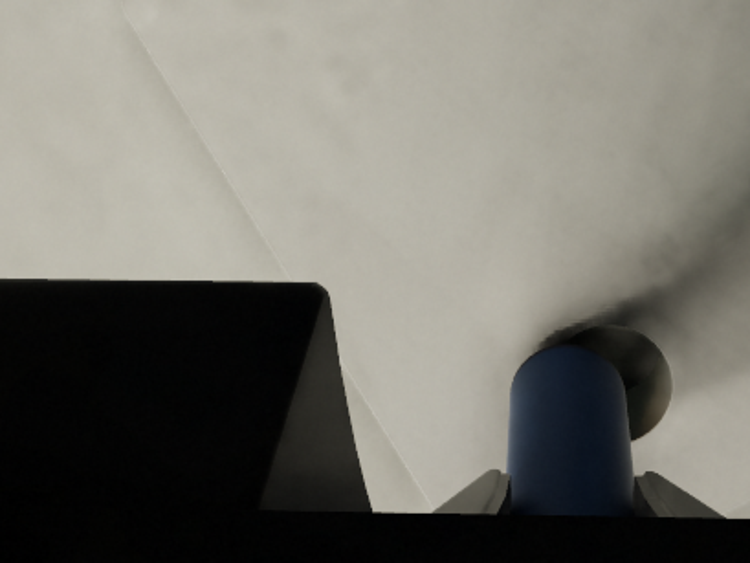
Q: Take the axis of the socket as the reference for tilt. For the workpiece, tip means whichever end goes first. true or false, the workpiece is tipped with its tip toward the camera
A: true

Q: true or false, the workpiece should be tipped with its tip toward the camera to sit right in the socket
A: false

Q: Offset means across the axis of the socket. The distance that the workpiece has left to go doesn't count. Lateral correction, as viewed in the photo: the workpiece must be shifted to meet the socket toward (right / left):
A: Right

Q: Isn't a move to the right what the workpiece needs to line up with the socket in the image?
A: Yes
